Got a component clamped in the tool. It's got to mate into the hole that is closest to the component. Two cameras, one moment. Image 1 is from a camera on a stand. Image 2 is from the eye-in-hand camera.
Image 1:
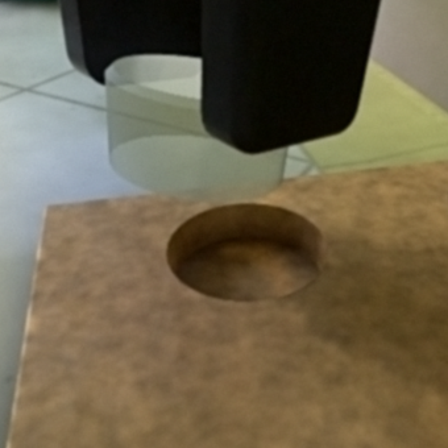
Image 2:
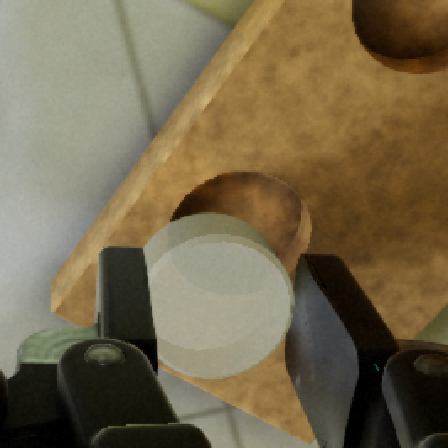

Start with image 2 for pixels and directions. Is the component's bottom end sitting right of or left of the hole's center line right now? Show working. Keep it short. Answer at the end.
Leading end at [205, 282], hole at [238, 235]
Gap along the axis ≈ 13.2 mm
Pushed straight in, it lands at [196, 246]
Its miss has a component of 43.7 px left
Scale that way ≈ 5.2 px/mm
Offset = 43.7 / 5.2 = 8.4 mm
Answer: left
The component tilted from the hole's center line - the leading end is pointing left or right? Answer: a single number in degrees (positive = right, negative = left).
-4
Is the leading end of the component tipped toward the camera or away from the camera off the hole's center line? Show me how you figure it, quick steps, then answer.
Leading end at [205, 282]
10 mm back along its center line: [213, 303]
If it were straight, that would be at [212, 313]
The difference has a component of 8.5 px toward the camera
At about 4.73 px/mm, that's 8.5 / 4.73 = 1.8 mm
Its back end leans asin(1.8 / 10) = 10° that way, so its leading end points away from the camera
Answer: away
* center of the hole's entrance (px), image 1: [247, 246]
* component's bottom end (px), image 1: [199, 164]
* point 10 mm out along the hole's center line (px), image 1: [245, 195]
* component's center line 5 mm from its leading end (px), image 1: [201, 133]
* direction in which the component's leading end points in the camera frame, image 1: [-0.16, 0.79, 0.59]
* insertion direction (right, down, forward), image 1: [-0.02, 0.72, 0.70]
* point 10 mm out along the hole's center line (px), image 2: [247, 262]
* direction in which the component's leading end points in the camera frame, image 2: [0.00, -0.33, 0.94]
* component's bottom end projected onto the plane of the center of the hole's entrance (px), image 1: [206, 233]
